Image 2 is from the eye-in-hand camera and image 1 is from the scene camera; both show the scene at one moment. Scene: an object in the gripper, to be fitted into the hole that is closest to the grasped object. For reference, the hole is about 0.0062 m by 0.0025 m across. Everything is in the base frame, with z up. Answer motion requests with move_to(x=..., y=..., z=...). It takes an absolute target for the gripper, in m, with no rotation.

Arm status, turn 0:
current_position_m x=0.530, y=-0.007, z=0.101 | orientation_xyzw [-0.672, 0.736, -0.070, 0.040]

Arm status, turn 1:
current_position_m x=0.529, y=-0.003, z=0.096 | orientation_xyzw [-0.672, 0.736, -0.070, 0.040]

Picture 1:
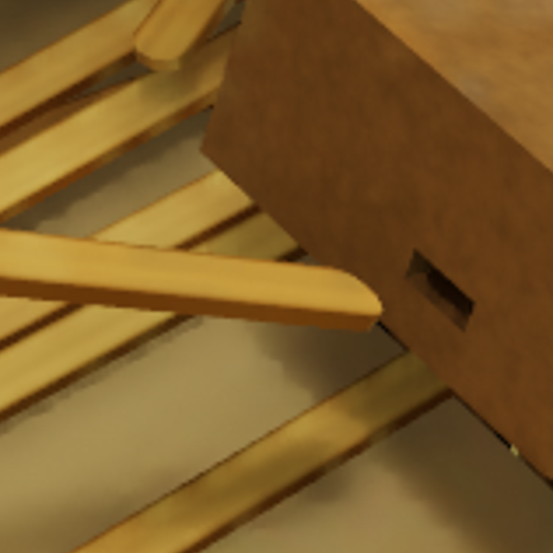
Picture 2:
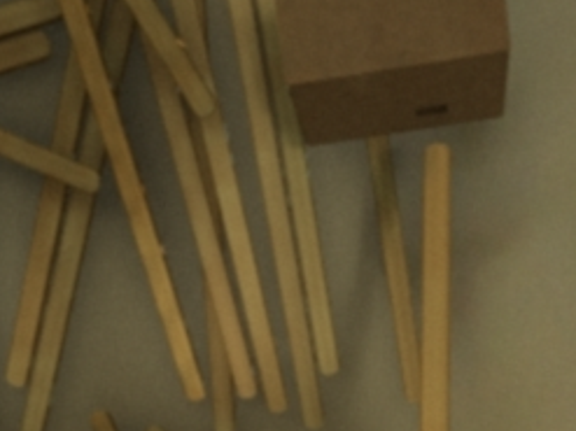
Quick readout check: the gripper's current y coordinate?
-0.003

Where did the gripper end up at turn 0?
x=0.530, y=-0.007, z=0.101
